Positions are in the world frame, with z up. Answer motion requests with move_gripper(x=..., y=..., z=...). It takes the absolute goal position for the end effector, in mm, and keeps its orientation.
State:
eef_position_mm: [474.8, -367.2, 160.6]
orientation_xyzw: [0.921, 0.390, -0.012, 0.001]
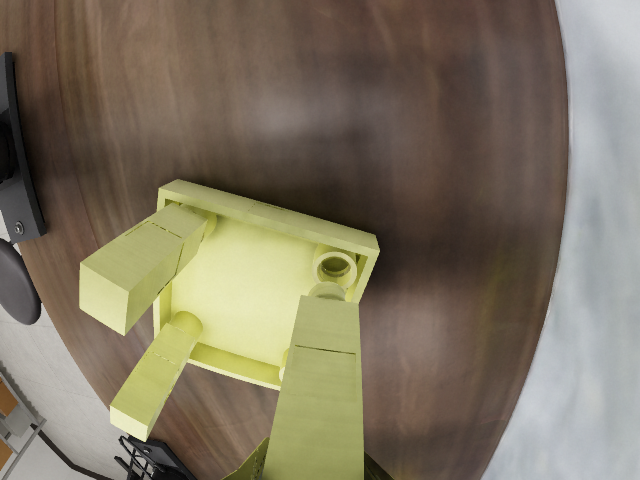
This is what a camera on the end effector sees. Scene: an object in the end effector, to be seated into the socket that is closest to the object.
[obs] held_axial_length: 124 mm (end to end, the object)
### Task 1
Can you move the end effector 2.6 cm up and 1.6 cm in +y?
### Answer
move_gripper(x=474.8, y=-351.2, z=186.6)
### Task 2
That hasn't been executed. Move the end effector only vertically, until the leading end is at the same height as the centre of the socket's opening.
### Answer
move_gripper(x=474.8, y=-367.2, z=125.4)
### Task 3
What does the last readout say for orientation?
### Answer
[0.921, 0.390, -0.012, 0.001]
